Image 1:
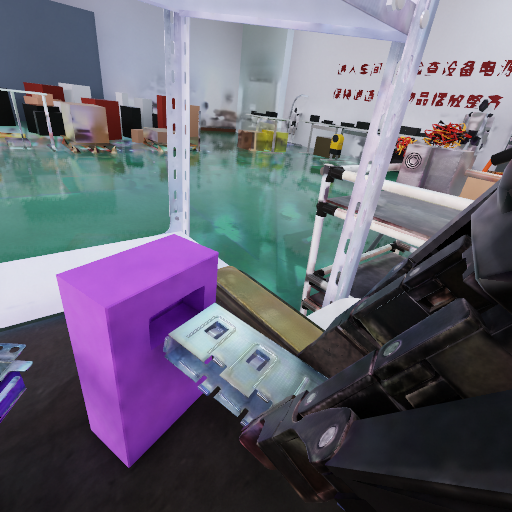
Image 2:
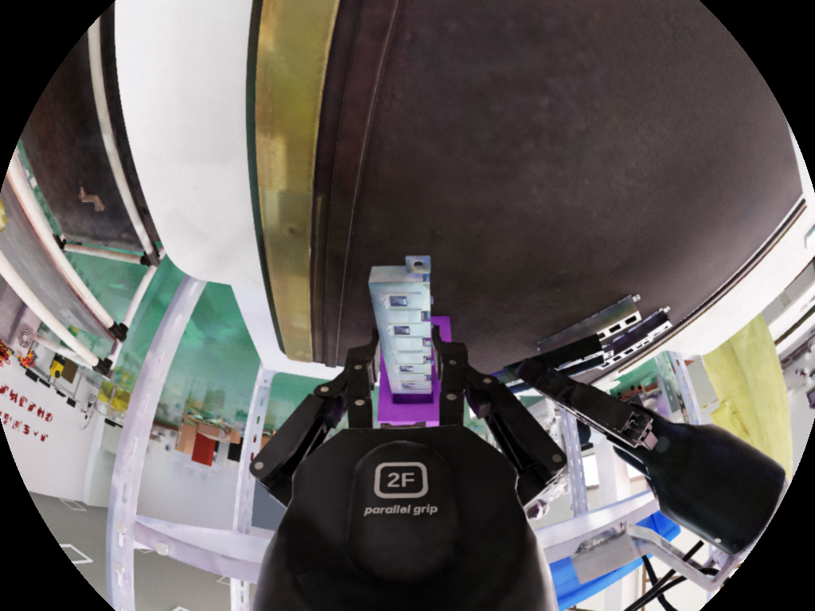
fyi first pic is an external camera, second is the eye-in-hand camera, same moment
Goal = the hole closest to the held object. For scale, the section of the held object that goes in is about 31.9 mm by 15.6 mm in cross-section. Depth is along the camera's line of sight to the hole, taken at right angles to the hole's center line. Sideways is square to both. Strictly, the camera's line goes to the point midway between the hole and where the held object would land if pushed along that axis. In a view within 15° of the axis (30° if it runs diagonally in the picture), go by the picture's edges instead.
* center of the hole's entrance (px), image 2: (412, 393)
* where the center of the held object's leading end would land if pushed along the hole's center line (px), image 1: (179, 320)
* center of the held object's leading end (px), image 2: (412, 386)
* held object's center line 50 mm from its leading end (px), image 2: (409, 348)
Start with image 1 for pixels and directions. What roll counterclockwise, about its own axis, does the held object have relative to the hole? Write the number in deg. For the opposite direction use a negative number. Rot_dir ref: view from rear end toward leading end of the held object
-1
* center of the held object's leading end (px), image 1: (188, 326)
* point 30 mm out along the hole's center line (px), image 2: (411, 379)
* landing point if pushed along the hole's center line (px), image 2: (412, 389)
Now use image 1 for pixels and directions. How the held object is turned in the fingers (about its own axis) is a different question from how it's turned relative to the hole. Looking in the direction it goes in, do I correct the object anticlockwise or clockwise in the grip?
anticlockwise
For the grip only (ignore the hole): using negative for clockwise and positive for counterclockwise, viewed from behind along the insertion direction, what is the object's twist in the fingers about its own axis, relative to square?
-3°
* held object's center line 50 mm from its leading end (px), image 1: (274, 394)
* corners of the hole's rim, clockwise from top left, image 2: (391, 382), (433, 382), (434, 403), (390, 404)
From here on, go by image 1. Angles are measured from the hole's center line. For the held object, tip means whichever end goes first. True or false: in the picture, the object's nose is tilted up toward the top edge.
True
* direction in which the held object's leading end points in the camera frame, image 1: [-0.80, -0.49, 0.35]
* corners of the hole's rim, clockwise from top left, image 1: (148, 317), (204, 284), (203, 313), (150, 350)
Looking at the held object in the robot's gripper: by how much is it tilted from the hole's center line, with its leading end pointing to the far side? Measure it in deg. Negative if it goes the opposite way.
-8
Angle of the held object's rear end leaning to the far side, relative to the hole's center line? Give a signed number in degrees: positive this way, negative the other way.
8
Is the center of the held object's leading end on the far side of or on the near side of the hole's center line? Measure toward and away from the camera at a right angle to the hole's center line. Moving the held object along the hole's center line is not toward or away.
far side
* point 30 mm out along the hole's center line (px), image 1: (228, 344)
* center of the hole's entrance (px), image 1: (179, 315)
